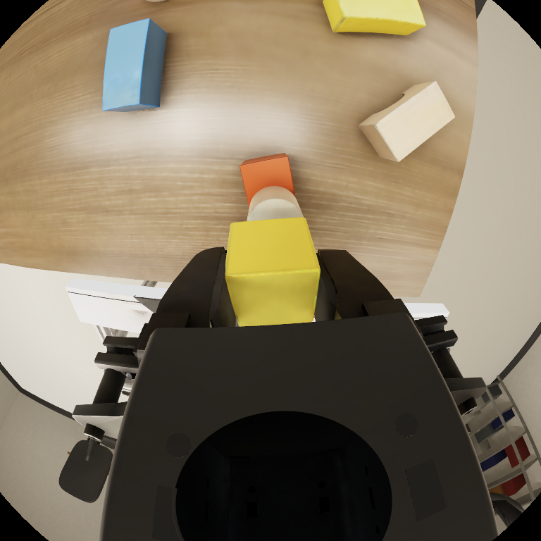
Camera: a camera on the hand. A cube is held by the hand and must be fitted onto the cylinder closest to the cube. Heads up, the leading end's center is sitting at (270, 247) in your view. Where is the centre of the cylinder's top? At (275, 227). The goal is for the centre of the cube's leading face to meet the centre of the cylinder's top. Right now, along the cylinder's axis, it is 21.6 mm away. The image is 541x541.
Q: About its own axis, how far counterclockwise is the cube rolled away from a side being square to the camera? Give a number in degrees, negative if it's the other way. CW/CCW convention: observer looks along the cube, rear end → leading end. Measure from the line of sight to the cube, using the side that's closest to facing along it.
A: 0
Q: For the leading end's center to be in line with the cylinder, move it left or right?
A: right
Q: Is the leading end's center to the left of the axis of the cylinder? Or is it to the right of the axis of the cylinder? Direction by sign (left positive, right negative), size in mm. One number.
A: +3.0
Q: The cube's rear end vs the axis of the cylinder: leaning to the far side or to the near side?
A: far side
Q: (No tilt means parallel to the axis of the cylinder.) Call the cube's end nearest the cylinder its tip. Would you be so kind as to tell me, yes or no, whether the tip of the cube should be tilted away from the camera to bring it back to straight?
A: Yes
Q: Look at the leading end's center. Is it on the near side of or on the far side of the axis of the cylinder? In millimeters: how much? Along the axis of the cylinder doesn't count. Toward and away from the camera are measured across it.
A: far side, 0.5 mm
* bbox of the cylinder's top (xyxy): [245, 198, 305, 253]
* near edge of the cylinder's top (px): (274, 198)
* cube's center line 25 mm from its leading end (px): (273, 293)
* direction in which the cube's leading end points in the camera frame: [-0.05, -0.71, 0.71]
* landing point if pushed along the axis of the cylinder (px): (269, 228)
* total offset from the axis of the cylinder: 3.1 mm
